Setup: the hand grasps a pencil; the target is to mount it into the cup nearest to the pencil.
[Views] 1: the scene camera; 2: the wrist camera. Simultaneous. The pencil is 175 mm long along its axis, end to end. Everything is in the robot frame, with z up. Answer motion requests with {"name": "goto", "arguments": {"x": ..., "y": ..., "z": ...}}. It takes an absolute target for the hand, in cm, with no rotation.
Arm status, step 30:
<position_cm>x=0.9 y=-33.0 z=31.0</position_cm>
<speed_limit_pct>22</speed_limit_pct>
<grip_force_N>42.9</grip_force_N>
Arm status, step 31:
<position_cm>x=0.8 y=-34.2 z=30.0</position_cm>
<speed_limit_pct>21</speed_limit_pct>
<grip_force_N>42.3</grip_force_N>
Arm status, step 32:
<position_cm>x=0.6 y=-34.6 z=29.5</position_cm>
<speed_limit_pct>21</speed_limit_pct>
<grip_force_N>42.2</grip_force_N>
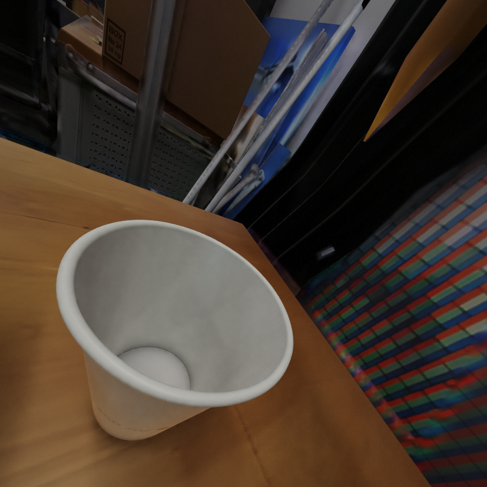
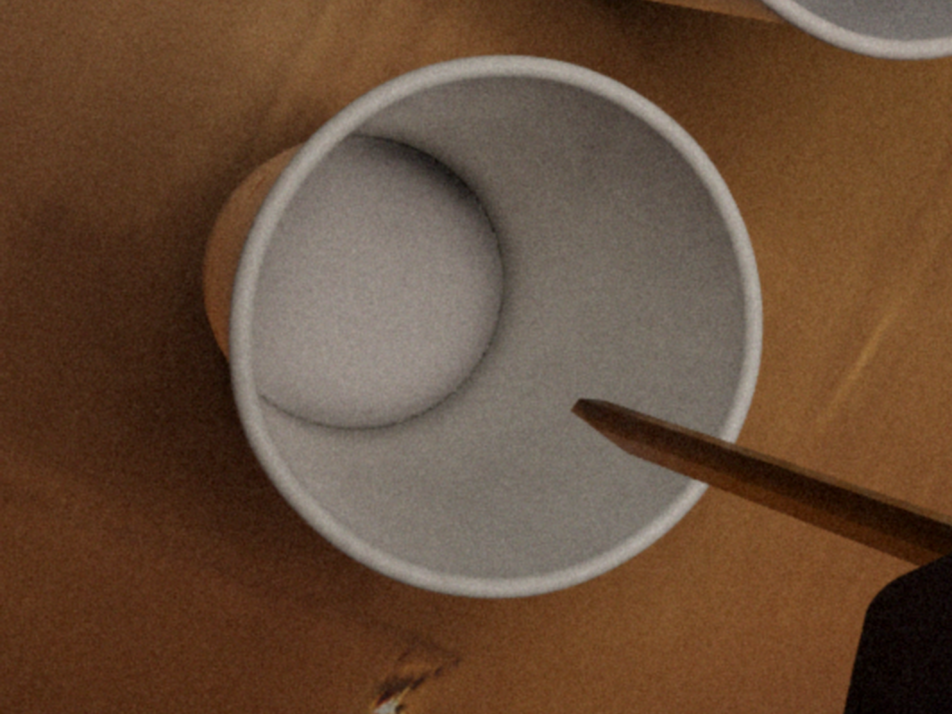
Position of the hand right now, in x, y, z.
x=0.6 y=-34.6 z=29.5
